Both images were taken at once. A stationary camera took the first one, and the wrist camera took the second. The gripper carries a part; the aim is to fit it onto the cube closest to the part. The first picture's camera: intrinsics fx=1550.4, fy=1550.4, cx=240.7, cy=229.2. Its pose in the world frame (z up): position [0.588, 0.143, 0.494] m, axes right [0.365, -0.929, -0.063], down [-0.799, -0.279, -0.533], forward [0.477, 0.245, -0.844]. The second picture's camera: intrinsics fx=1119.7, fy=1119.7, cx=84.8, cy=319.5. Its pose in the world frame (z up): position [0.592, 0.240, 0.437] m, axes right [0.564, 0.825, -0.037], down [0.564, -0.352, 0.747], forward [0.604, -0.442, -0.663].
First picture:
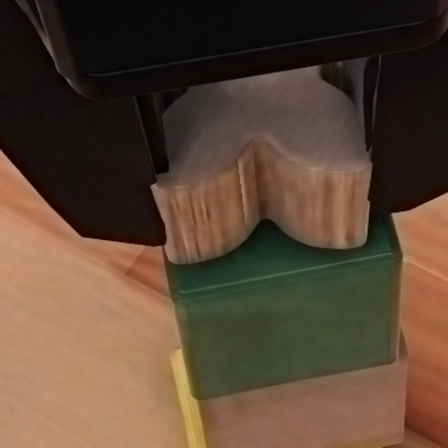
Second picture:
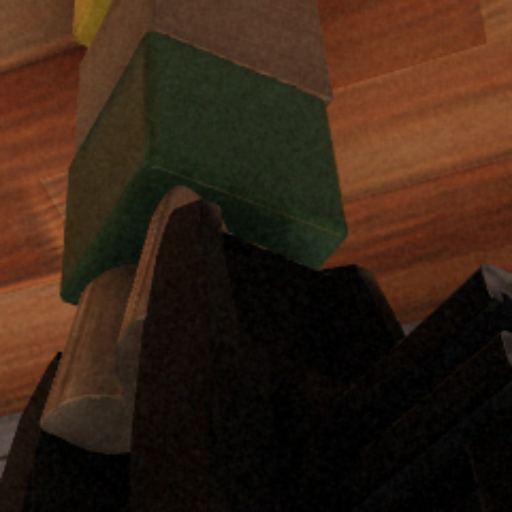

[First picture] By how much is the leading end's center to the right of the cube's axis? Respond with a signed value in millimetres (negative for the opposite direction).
-0.5

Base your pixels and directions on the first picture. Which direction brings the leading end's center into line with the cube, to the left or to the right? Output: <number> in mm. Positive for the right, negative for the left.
0.5

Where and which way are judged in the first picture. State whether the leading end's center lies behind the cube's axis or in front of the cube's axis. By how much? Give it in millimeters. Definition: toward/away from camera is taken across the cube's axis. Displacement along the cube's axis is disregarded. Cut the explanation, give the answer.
in front, 0.1 mm

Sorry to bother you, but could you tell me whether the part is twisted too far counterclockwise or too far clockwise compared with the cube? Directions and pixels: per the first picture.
Clockwise

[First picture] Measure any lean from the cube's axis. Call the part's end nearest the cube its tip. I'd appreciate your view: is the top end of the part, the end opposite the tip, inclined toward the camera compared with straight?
Yes
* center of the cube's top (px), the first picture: (266, 181)
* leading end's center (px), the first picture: (261, 165)
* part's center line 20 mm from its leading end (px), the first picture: (255, 95)
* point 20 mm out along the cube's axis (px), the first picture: (257, 83)
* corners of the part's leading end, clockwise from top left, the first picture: (155, 87), (350, 68), (371, 248), (168, 267)
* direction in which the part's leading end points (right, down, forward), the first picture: [0.04, 0.35, 0.93]
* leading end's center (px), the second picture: (201, 288)
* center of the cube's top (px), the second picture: (199, 271)
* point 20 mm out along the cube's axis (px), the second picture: (204, 390)
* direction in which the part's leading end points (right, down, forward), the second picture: [0.21, -0.66, 0.72]
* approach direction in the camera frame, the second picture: [0.04, -0.75, 0.66]
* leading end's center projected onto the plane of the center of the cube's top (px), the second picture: (200, 268)
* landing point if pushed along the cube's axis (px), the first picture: (262, 182)
